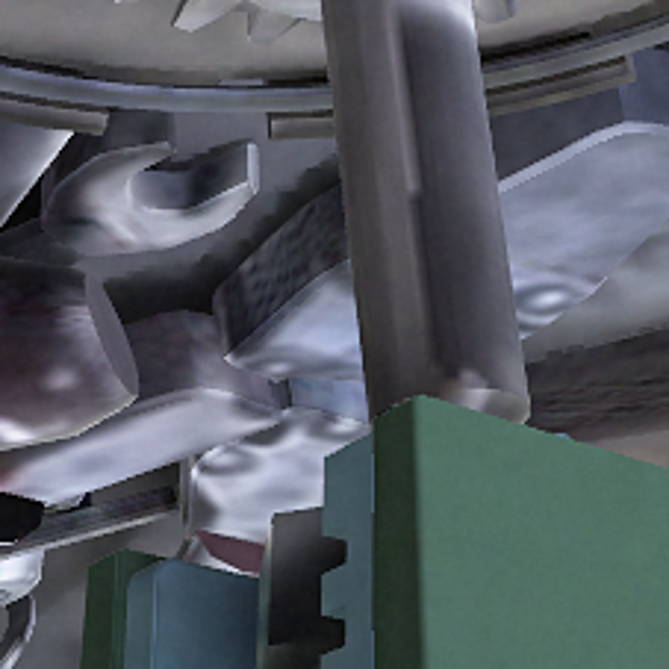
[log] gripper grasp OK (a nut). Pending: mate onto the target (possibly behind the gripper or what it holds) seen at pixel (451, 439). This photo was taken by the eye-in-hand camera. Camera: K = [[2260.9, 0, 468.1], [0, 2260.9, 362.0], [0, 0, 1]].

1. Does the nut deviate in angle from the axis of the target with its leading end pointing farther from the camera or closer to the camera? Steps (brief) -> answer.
If it were straight, the nut would be seen about 72° from end-on
It's seen about 70° from end-on
Its tail end leans 72 - 70 = 2° closer to the camera, so its leading end points farther from the camera
Answer: farther
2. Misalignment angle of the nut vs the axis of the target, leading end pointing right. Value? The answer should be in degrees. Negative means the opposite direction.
7
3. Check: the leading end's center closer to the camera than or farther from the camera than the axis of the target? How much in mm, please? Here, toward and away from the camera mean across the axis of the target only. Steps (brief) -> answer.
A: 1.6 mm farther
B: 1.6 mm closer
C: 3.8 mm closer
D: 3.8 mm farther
Leading end at (421, 553), target at (451, 439)
Gap along the axis ≈ 6.9 mm
Pushed straight on, it lands at (406, 434)
Its miss has a component of 10.6 px closer to the camera
Scale that way ≈ 6.48 px/mm
Offset = 10.6 / 6.48 = 1.6 mm
Answer: B
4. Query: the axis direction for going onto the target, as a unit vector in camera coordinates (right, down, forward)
[-0.12, -0.91, 0.39]
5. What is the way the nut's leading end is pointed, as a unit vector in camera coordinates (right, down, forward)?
[0.00, -0.91, 0.42]
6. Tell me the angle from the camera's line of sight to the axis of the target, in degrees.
69°
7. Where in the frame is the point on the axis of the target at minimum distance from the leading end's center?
(467, 556)
